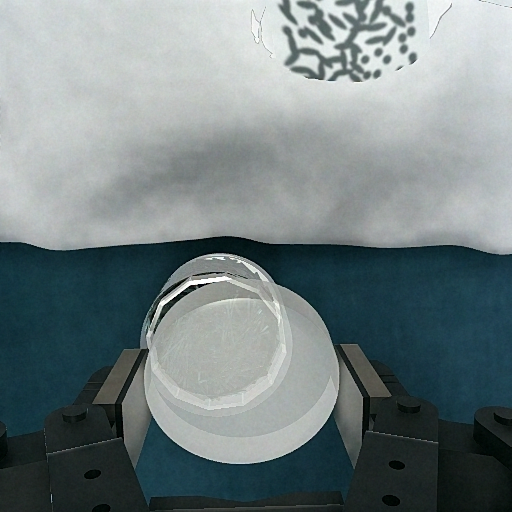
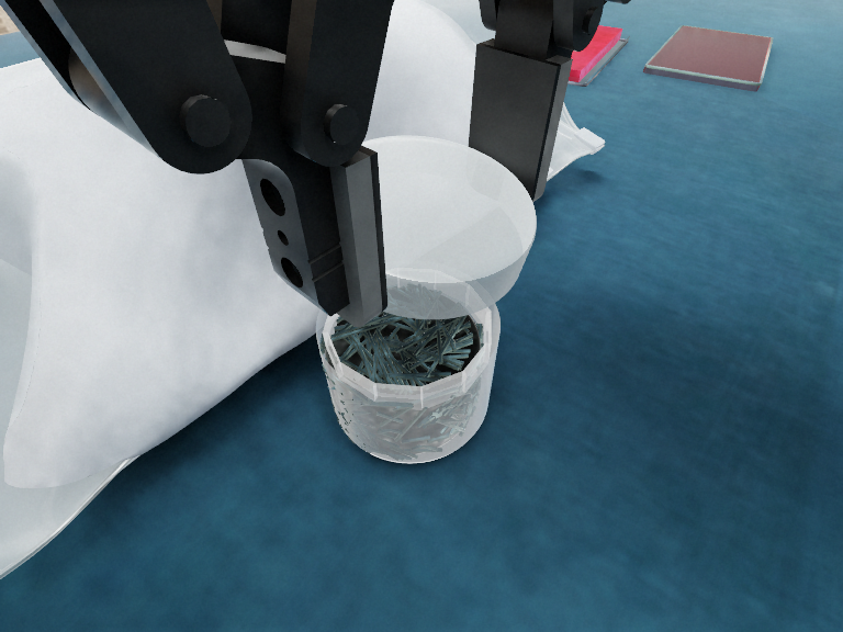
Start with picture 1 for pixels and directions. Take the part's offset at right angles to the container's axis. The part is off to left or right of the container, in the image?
Right
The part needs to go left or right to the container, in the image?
Left
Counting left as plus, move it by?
8 mm
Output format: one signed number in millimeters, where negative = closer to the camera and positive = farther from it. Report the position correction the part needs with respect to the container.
3
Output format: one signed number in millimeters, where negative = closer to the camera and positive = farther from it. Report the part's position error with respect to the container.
-3
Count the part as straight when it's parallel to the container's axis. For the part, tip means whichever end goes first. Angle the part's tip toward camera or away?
away
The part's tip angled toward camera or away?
toward
